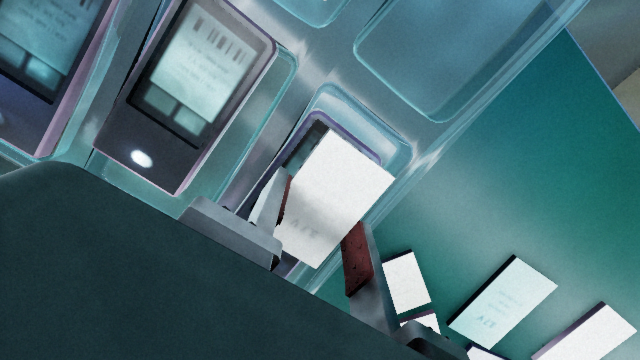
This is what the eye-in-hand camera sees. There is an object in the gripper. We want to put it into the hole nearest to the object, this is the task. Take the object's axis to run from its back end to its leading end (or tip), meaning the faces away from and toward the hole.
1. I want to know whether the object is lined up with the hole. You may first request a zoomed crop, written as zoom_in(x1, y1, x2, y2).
zoom_in(180, 60, 420, 300)
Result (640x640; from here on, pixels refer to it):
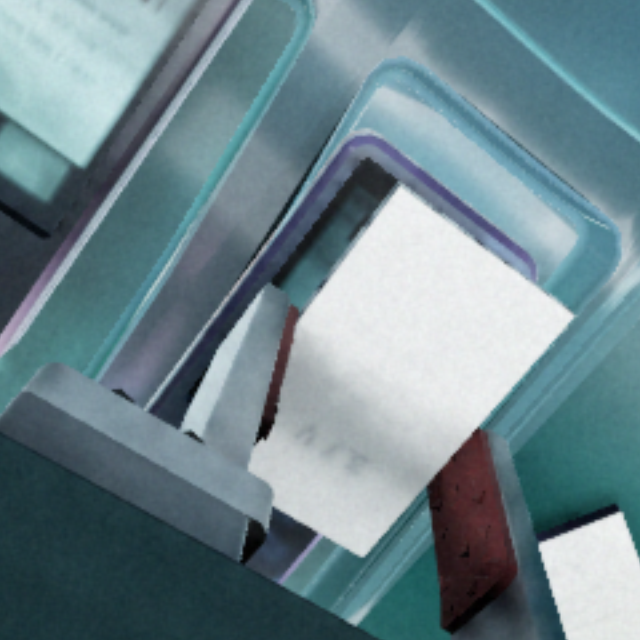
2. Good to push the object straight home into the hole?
Not yet. Swing the object's back end 3 deg towards the camera, pivoting on its leading end. Move the object 5.1 mm left and 1.3 mm towards the camera. Then push it straight in.
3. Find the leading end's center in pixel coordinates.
[378, 379]
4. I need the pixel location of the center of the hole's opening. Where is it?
[349, 338]
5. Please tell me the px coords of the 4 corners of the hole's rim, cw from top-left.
[365, 152], [524, 275], [335, 499], [180, 400]
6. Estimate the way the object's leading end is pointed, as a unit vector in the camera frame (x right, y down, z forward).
[-0.06, -0.36, 0.93]
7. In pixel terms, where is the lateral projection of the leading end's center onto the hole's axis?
[352, 376]
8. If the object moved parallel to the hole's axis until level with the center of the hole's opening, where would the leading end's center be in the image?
[372, 341]
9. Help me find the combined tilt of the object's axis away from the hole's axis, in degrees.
3 deg
